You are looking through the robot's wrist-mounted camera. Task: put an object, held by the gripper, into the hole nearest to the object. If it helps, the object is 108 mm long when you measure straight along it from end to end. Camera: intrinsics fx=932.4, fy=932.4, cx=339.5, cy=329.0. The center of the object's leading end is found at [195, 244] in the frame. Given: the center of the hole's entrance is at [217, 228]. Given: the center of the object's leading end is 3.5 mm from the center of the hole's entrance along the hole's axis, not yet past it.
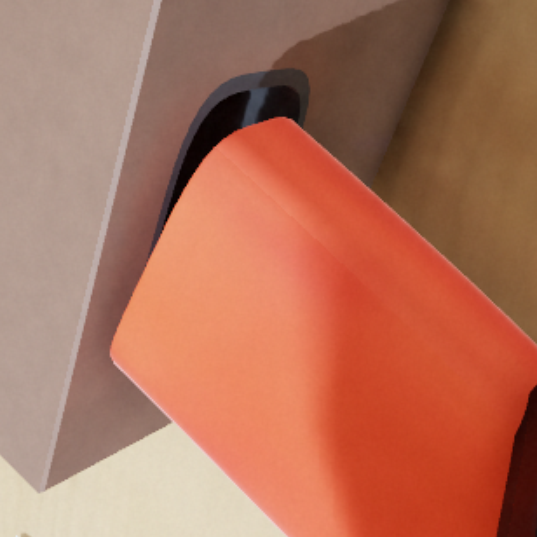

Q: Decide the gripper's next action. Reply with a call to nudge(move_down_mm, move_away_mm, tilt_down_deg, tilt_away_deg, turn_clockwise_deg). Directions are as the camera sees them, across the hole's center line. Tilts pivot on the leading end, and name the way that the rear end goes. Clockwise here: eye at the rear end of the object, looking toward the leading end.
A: nudge(-3.4, 8.2, -5, -10, 0)
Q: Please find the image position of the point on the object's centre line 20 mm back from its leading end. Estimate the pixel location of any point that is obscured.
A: [306, 349]
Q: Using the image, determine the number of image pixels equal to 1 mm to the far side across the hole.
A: 3.6
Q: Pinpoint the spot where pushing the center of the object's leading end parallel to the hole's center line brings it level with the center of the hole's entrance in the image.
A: [176, 229]
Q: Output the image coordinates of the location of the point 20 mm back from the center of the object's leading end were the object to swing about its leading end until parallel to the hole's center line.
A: [309, 333]
